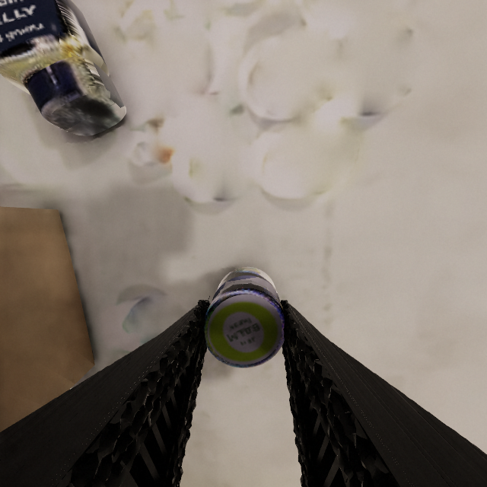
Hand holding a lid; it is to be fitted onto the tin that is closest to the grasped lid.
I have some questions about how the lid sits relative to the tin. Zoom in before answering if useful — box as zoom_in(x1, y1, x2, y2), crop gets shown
zoom_in(190, 250, 330, 390)
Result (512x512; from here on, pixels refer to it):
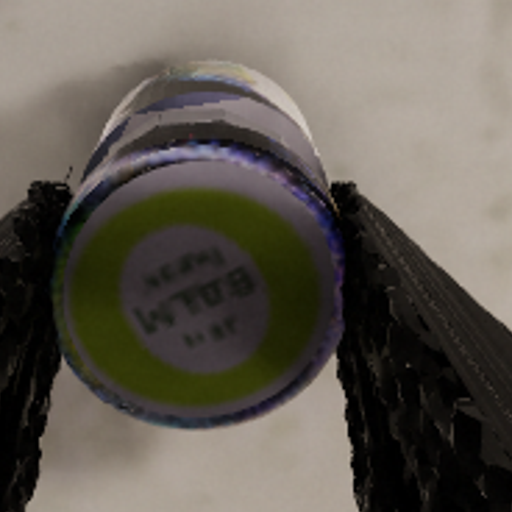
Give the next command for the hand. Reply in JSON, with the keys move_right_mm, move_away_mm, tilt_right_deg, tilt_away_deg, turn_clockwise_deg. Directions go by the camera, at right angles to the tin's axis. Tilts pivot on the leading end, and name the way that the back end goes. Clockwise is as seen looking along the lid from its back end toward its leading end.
{"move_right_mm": 0.1, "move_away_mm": -2.5, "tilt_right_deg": 0, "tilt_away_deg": 1, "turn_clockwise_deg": 0}
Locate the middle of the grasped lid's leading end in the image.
(198, 263)
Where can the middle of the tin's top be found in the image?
(200, 237)
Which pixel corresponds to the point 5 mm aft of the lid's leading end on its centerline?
(197, 285)
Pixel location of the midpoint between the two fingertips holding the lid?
(200, 219)
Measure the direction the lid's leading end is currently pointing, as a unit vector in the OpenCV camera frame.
[0.03, -0.12, 0.99]
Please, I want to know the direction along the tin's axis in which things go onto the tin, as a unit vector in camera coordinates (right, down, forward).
[0.03, -0.14, 0.99]
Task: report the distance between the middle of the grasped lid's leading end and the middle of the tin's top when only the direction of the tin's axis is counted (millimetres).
3
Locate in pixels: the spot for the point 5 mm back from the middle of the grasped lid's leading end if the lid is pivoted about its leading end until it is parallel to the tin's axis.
(197, 286)
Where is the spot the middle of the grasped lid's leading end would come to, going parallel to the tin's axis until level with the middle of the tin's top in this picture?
(198, 253)
